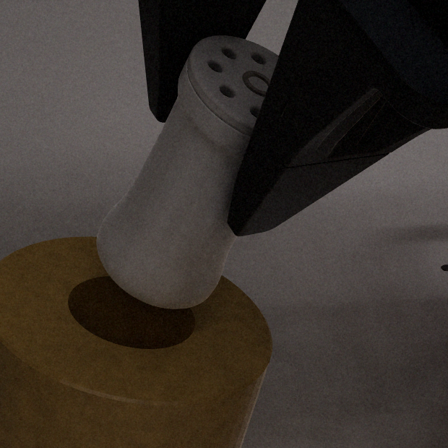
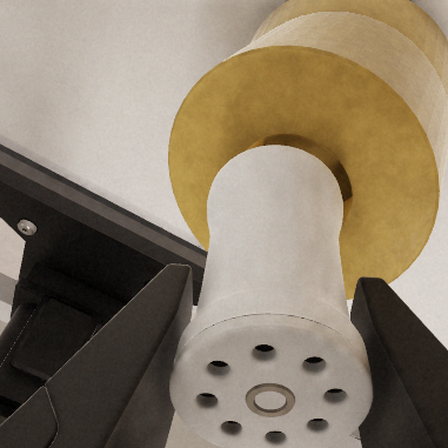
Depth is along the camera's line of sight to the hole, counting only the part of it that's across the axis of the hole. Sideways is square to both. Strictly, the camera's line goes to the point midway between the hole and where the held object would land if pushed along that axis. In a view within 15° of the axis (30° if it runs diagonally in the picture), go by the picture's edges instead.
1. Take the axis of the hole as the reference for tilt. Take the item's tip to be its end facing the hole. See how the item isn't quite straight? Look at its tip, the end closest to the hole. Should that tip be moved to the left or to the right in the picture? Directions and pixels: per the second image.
Right

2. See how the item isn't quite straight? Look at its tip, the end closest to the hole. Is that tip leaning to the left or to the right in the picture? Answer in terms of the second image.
Left

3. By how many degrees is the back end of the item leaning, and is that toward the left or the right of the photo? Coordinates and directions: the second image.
16°, toward the right.

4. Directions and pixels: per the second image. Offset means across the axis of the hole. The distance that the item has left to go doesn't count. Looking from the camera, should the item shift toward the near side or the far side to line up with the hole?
Far side
